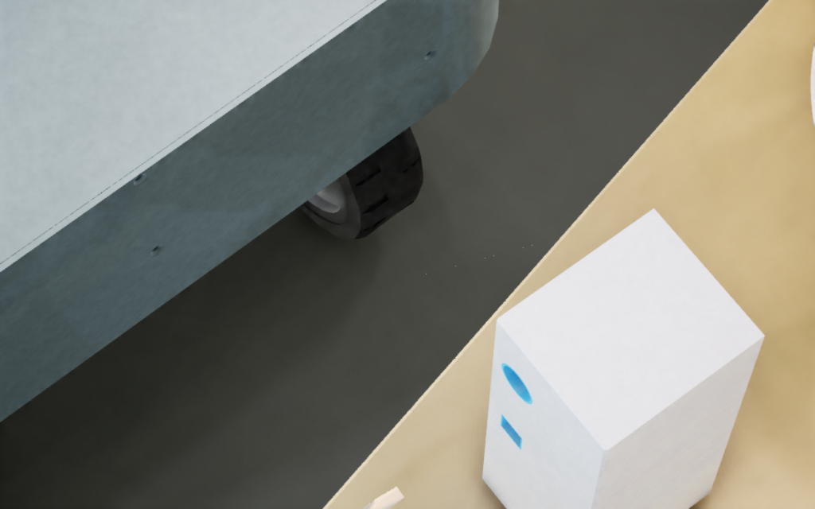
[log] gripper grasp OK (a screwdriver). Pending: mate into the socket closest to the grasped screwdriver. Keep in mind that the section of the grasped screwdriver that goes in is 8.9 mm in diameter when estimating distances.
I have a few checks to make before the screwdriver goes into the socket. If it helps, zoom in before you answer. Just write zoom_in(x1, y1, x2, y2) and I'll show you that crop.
zoom_in(340, 239, 610, 509)
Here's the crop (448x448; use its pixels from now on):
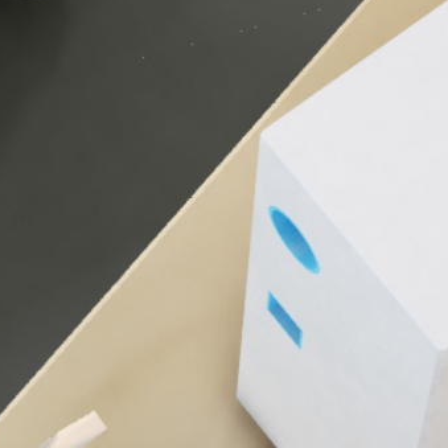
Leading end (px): [100, 420]
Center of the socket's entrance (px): [294, 239]
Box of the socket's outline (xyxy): [271, 209, 316, 270]
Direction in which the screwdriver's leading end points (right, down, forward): [0.80, -0.48, 0.35]
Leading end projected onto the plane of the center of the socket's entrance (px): [303, 275]
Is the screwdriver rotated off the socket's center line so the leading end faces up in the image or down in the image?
Down
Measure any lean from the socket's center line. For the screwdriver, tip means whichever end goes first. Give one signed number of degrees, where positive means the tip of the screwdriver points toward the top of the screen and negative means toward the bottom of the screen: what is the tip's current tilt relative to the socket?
-3.0
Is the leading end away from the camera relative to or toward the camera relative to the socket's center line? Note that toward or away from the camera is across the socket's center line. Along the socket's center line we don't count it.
Away
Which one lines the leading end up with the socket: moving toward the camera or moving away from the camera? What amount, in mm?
7.1 mm toward
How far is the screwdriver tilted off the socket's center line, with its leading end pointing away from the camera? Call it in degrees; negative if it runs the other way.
6.6
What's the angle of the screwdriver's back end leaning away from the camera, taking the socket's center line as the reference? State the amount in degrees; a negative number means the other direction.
-6.6
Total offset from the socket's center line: 8.5 mm
